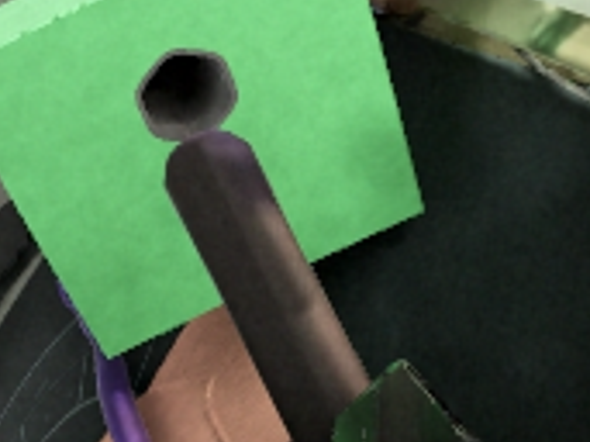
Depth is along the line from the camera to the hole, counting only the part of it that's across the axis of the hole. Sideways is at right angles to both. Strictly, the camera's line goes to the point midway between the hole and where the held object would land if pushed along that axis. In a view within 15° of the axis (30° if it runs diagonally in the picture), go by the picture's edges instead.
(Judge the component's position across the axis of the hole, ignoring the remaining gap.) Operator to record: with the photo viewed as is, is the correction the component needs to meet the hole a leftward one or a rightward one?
Rightward

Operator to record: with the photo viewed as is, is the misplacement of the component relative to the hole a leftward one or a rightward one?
Leftward

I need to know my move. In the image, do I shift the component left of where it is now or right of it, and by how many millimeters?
Right of it, 3.9 mm

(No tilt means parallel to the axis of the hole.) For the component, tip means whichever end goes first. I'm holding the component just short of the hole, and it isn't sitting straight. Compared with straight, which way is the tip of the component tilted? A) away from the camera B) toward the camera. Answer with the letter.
B

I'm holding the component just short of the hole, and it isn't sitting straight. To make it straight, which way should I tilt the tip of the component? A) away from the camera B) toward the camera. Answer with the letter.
A

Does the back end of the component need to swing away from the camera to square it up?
No
